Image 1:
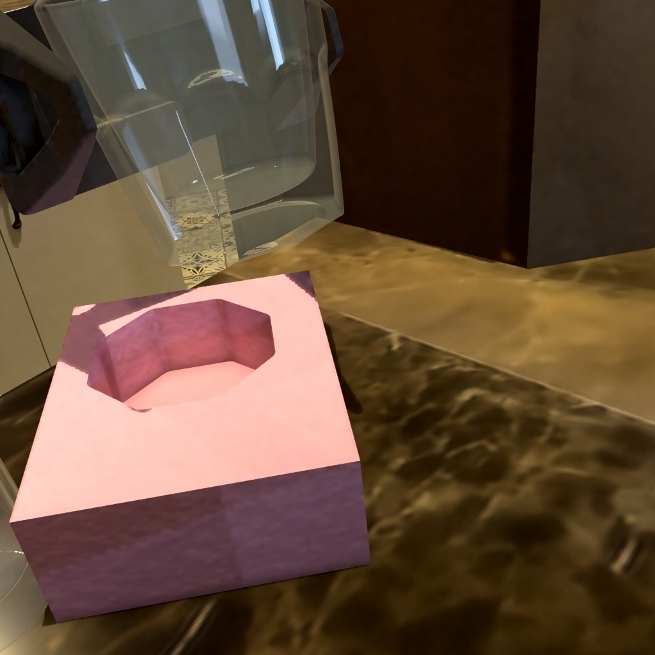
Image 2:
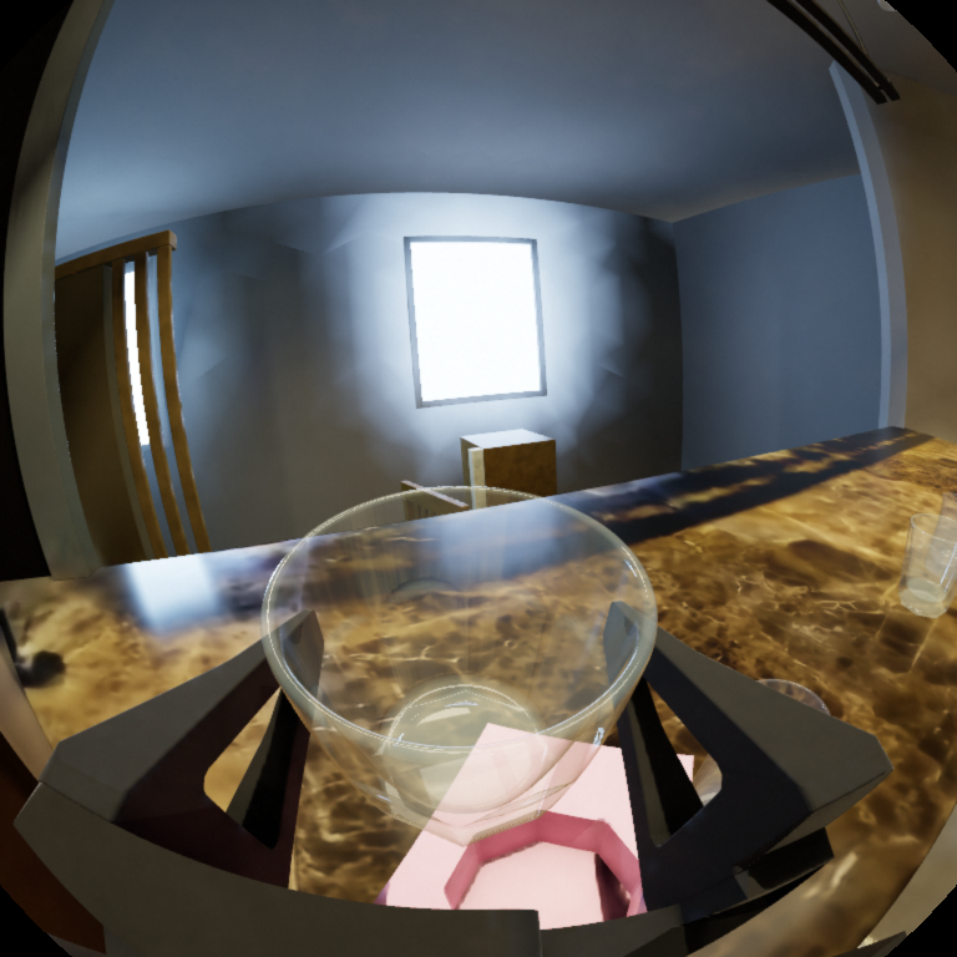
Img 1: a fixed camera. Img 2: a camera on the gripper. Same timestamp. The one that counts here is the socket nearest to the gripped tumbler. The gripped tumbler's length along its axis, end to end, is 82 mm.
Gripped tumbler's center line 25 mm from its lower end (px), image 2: [463, 724]
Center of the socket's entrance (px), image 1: [182, 348]
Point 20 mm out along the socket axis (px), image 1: [171, 303]
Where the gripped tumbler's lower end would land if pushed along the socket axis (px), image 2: [475, 829]
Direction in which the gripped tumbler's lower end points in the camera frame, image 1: [0.26, 0.87, 0.41]
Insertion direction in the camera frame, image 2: [0.07, 0.96, 0.27]
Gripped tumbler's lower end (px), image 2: [464, 761]
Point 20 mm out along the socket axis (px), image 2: [549, 867]
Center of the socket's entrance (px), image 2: [546, 886]
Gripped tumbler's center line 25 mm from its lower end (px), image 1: [232, 158]
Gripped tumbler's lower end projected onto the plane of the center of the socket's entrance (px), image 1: [276, 357]
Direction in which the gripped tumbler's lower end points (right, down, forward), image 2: [-0.01, 0.90, 0.44]
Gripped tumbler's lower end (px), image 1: [255, 231]
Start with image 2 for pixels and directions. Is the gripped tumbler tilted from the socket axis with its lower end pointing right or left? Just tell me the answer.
Left
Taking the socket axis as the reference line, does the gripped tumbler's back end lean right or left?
Right
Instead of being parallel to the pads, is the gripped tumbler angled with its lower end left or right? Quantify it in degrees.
0 deg
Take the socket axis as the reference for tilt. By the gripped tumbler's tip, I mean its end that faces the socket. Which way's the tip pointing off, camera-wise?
Away from the camera.
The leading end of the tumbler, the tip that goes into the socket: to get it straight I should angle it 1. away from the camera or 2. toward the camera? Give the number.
2
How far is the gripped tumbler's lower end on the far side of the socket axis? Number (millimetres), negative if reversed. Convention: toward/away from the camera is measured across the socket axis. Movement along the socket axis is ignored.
29.2
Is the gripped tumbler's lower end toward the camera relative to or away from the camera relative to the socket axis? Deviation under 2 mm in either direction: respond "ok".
Away
